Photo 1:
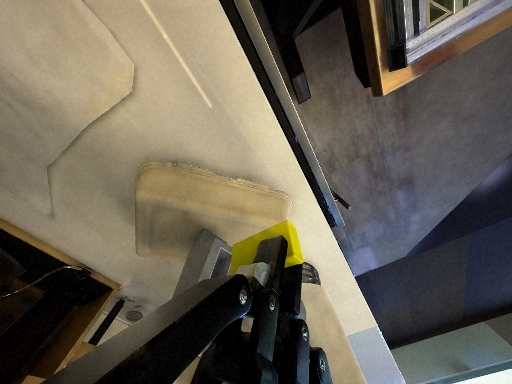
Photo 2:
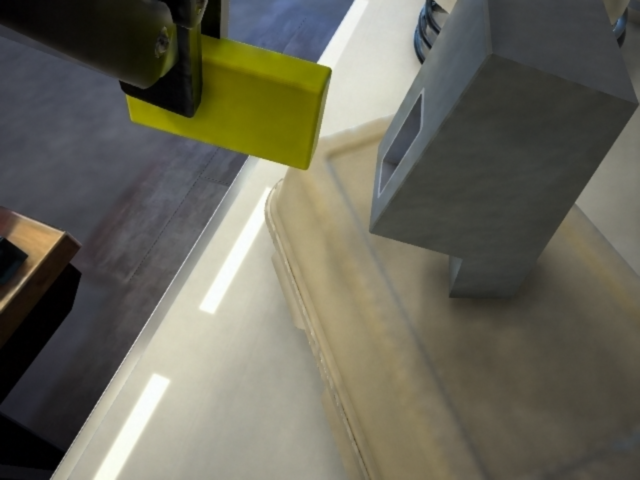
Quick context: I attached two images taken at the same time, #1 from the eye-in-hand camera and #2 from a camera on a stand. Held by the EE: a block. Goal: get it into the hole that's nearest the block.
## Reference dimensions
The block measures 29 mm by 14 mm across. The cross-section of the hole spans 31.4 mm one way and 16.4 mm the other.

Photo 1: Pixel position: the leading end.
(236, 262)
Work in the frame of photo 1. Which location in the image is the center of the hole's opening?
(222, 266)
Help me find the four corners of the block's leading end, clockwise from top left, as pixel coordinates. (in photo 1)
(232, 244), (242, 249), (241, 283), (228, 278)
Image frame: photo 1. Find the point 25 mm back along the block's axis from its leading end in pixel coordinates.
(258, 253)
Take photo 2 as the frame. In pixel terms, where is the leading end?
(319, 122)
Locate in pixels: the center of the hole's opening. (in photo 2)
(399, 146)
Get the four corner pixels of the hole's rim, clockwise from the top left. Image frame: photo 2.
(421, 91), (420, 130), (379, 195), (382, 159)
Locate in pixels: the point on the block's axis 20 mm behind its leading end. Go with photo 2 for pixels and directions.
(255, 104)
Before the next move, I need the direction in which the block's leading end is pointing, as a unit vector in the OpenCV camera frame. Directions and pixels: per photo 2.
[0.96, 0.27, -0.02]
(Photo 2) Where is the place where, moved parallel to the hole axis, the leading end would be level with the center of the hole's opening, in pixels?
(402, 147)
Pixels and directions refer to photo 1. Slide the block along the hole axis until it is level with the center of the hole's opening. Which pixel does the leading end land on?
(218, 268)
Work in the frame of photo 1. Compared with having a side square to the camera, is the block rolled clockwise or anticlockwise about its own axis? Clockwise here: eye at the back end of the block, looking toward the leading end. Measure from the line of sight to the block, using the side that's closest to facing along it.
Clockwise
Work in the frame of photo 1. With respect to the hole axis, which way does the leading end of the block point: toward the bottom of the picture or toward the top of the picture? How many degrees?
Down, 2°
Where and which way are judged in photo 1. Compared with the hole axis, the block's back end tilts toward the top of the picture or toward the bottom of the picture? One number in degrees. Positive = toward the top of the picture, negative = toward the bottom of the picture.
2
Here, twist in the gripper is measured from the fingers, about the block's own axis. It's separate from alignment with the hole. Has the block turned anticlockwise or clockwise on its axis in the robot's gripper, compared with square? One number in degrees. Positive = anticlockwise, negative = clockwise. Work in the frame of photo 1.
17
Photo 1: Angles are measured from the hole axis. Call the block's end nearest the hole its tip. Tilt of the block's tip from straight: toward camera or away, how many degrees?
Toward, 8°
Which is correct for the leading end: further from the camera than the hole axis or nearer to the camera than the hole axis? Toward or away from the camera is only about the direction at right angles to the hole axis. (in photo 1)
Nearer
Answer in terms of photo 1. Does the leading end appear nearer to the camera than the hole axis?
Yes
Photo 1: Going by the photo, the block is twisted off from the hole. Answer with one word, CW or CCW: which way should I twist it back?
CW
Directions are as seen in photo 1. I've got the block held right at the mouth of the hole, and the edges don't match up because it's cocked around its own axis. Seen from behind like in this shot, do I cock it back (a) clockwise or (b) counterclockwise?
a
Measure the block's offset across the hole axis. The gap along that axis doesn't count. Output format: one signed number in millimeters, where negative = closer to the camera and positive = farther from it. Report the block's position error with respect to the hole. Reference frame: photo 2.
-4.2
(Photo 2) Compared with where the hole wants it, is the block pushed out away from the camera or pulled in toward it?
Pulled in
